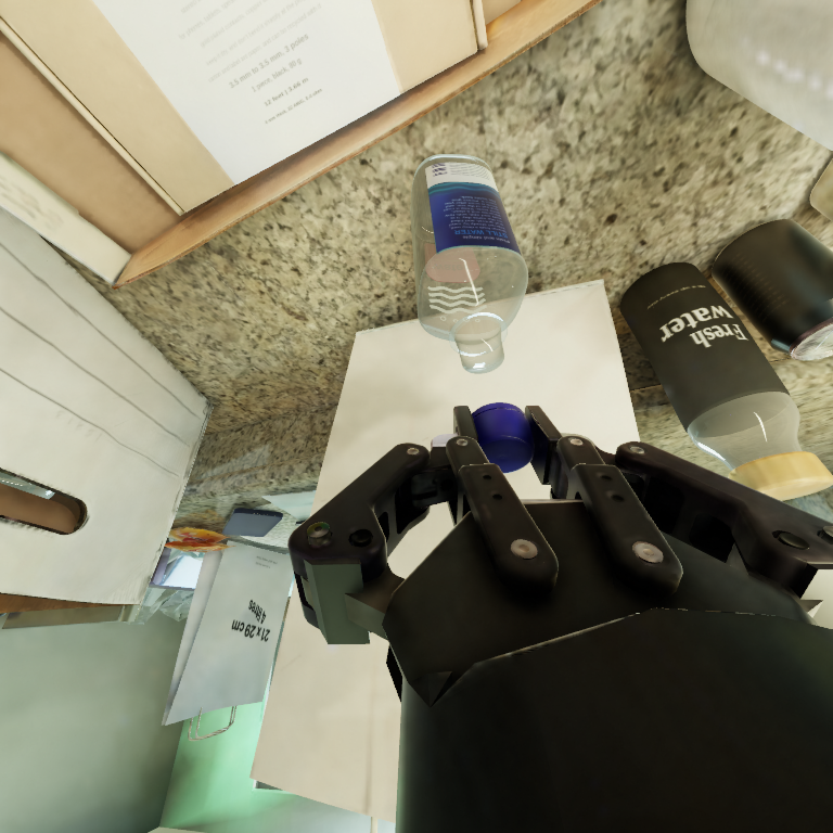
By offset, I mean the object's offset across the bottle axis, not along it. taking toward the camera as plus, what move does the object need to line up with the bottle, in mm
+3.7 mm
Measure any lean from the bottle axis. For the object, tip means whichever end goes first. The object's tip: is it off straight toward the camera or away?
Away, by 12°.
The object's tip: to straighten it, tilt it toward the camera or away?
Toward, by 12°.
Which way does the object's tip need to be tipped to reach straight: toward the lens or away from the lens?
Toward the lens, by 12°.
